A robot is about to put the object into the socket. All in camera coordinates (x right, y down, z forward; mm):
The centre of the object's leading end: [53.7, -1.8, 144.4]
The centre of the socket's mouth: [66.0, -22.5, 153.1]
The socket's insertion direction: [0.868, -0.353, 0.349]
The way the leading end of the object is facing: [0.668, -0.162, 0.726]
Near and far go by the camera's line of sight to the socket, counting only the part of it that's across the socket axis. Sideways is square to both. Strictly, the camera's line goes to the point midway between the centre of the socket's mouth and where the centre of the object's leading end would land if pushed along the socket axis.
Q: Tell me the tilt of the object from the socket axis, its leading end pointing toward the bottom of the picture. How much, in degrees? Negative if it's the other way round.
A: 3
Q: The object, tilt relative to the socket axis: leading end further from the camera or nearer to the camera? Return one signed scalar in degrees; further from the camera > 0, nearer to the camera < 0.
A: 27
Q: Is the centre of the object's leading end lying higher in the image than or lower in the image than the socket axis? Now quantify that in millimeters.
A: lower, 14.7 mm
